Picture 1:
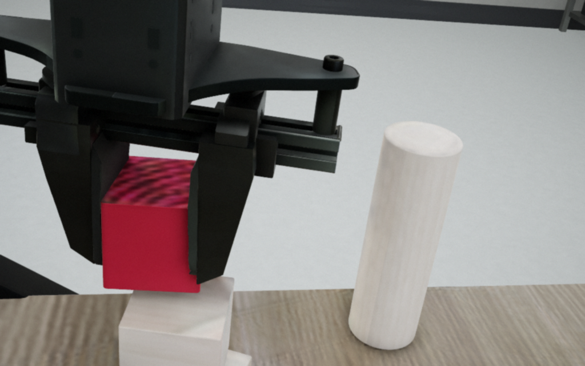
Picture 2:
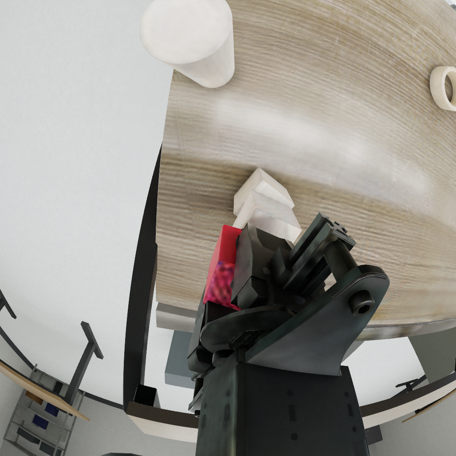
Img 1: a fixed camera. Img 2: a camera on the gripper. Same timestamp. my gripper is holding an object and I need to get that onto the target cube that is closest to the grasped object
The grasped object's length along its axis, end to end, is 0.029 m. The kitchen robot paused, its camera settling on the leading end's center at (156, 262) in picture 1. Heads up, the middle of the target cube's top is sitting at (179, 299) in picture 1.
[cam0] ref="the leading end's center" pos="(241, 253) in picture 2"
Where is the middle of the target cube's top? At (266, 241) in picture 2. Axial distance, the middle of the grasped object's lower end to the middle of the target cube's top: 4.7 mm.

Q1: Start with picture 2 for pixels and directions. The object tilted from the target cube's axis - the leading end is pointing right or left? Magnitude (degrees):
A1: 0°
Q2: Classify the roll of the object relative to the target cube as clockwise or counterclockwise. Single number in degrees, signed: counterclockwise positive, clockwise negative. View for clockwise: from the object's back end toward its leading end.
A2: +7
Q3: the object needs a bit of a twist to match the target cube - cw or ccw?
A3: cw
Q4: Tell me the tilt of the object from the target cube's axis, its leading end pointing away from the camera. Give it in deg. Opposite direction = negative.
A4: 0
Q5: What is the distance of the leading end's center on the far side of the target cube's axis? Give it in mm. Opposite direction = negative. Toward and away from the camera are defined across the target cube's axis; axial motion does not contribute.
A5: +2.2
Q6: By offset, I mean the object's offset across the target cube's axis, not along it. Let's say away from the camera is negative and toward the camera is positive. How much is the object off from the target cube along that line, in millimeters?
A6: -2.2 mm
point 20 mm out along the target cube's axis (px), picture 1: (181, 245)
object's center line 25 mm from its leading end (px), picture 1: (158, 193)
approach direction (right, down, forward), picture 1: [-0.11, 0.87, 0.49]
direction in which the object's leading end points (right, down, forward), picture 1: [-0.11, 0.87, 0.49]
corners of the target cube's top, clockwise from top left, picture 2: (255, 209), (303, 230), (275, 269), (230, 252)
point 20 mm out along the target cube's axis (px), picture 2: (271, 265)
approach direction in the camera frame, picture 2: [0.03, -0.50, 0.86]
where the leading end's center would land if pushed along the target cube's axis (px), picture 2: (241, 248)
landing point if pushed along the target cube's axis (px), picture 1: (156, 274)
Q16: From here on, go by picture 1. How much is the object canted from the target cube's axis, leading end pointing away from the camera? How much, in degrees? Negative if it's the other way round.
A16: 0
